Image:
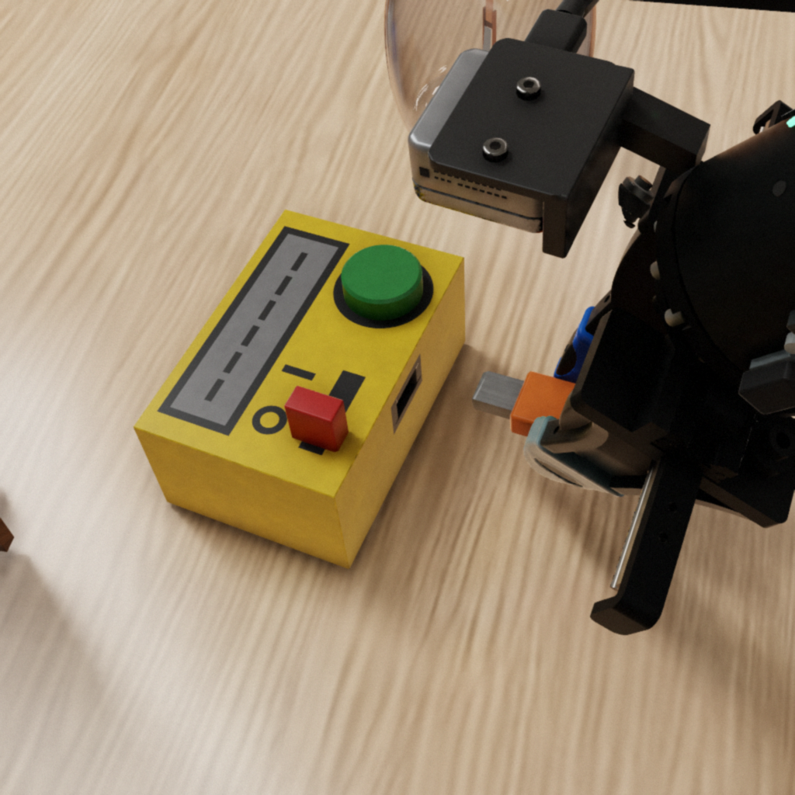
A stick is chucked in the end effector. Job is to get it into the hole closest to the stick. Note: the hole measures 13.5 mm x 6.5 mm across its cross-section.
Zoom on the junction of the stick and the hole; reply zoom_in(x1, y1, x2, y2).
zoom_in(350, 230, 580, 460)
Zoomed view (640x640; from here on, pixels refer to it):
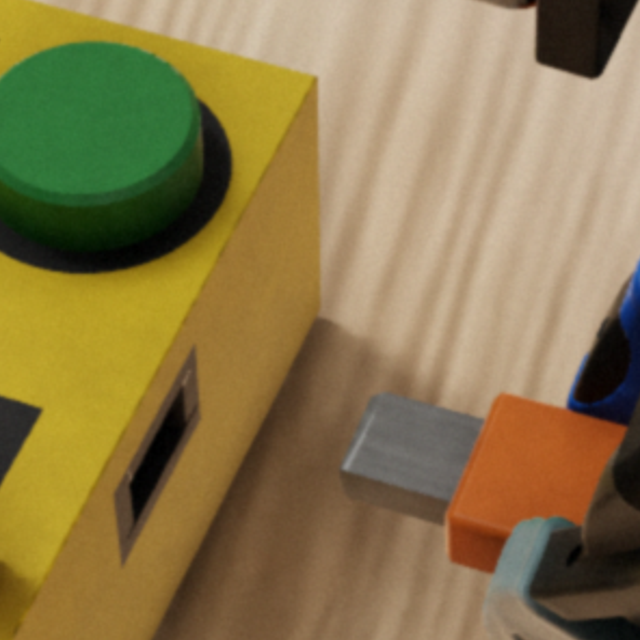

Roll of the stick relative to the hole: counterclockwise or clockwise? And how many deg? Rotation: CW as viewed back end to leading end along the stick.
Counterclockwise, 3 degrees

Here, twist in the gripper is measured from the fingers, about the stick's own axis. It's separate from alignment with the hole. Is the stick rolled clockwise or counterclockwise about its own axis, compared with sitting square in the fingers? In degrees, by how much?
Clockwise, 1 degree

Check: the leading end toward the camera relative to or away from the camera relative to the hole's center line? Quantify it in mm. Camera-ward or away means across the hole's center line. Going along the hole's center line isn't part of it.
Away, 1 mm

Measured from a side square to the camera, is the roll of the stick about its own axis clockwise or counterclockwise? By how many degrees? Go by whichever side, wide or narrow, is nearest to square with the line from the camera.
Clockwise, 32 degrees

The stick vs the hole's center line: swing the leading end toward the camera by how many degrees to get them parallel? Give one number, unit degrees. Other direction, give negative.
0

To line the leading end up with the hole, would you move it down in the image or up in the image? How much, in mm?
Down, 8 mm

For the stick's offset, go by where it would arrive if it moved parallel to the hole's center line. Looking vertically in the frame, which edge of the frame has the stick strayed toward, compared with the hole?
The top edge

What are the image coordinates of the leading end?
x=355, y=441

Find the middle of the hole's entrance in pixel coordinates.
x=158, y=455

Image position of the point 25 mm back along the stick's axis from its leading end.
x=561, y=499

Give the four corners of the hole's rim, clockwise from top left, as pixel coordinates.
x=180, y=389, x=183, y=429, x=135, y=520, x=131, y=482

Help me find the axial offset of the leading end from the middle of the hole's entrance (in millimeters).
22 mm

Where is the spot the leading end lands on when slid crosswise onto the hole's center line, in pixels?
x=331, y=508

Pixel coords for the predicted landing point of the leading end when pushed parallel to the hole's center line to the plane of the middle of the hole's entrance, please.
x=181, y=389

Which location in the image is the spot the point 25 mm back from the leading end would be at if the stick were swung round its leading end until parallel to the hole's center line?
x=560, y=503

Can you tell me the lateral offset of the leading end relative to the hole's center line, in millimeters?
8 mm
